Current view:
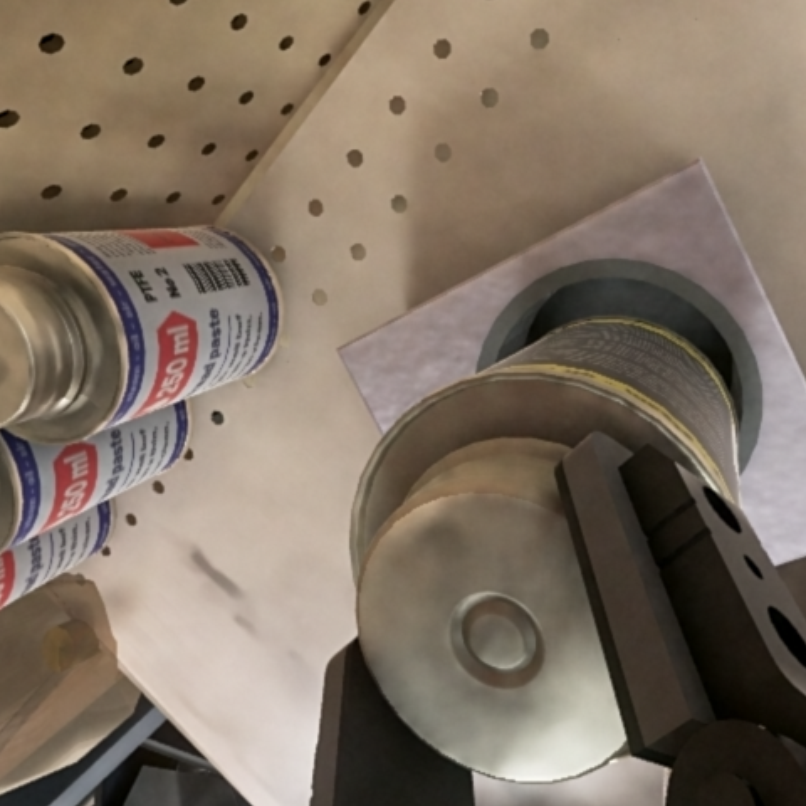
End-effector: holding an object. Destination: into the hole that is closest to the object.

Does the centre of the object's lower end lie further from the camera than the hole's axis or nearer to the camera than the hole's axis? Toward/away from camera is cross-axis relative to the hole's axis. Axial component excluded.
Further
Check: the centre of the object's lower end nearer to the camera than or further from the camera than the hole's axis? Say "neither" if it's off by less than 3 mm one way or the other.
Further
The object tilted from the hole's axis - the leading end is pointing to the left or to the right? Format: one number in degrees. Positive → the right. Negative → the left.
4
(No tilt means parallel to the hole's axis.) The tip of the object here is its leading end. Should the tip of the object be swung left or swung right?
It should be swung left.
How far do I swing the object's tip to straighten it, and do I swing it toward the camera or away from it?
2°, toward the camera
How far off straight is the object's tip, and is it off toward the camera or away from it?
2°, away from the camera
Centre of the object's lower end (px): [613, 433]
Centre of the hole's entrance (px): [611, 402]
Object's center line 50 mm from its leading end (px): [573, 503]
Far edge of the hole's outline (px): [574, 510]
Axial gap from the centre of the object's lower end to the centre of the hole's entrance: 0.8 cm
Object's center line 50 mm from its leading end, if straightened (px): [586, 517]
